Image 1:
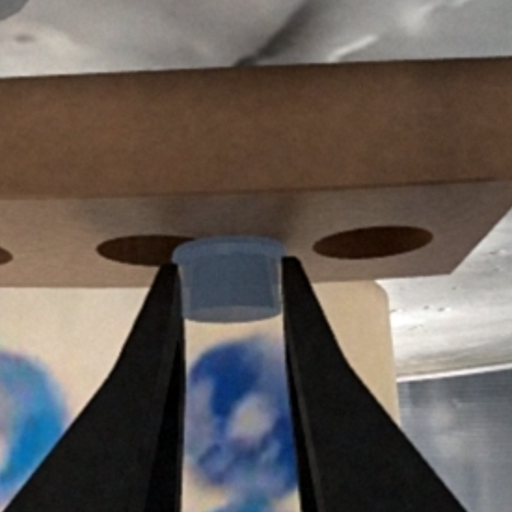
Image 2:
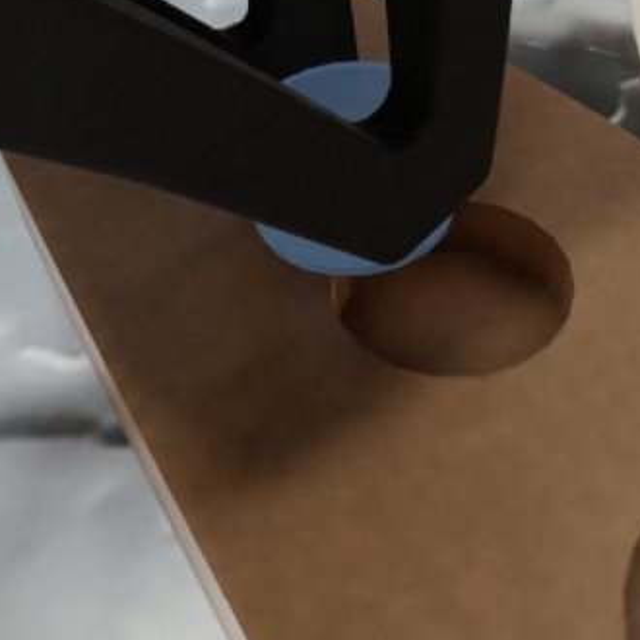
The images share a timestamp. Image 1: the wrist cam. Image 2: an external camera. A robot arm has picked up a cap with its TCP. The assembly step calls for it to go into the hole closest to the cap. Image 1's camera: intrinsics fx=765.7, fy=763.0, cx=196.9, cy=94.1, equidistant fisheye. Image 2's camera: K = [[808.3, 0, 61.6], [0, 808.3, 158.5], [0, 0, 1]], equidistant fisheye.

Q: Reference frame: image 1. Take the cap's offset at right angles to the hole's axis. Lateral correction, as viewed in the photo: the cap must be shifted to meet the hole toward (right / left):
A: Left
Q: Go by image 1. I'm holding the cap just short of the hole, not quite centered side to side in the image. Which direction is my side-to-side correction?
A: Leftward.
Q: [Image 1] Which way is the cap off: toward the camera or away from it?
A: Toward the camera, 3 mm.
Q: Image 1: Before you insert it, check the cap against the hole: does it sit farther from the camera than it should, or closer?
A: Closer
